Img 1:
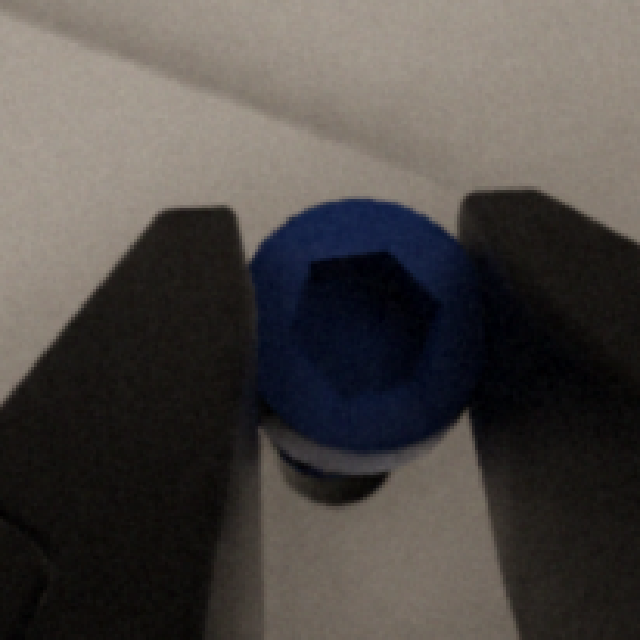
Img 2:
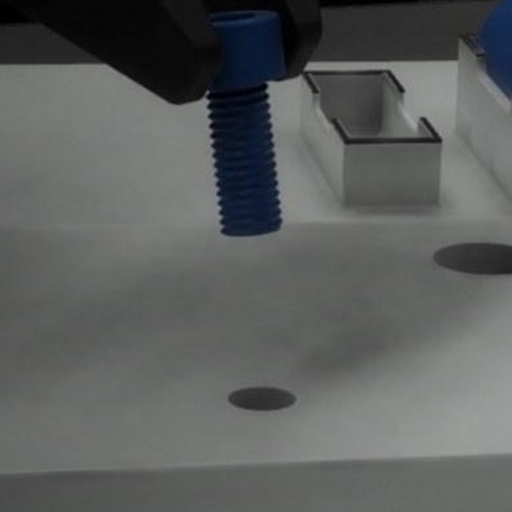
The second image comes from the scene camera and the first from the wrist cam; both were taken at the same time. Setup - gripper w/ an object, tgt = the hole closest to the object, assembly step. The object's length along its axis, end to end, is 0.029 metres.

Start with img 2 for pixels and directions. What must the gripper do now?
Swing the object's back end 7° to the right and 5° toward the viewer, pivoting on its bottom. Shift the object 0.18 cm to the right and 0.39 cm toward the viewer. Then push it straight in.
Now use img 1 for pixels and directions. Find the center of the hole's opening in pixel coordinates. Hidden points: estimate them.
(334, 443)
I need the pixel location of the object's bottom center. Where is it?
(327, 411)
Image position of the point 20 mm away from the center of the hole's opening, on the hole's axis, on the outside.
(335, 357)
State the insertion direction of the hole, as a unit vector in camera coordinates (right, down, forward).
[0.08, 0.48, 0.87]
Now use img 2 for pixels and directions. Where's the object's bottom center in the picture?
(252, 230)
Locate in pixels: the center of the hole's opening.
(262, 398)
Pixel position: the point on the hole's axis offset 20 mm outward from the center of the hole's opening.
(264, 255)
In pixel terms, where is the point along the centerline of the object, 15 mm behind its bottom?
(240, 119)
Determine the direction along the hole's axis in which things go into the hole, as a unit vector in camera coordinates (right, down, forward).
[-0.04, 0.95, 0.30]
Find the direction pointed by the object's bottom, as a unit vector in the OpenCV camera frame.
[0.08, 0.97, 0.24]
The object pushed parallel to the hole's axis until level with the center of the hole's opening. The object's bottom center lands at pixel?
(249, 387)
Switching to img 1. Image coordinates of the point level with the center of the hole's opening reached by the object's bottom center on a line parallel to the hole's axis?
(327, 501)
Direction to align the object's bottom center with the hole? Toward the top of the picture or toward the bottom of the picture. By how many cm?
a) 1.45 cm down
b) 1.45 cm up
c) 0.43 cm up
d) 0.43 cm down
c
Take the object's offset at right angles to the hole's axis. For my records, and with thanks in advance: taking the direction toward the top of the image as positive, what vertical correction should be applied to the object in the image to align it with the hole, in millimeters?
+4.3 mm
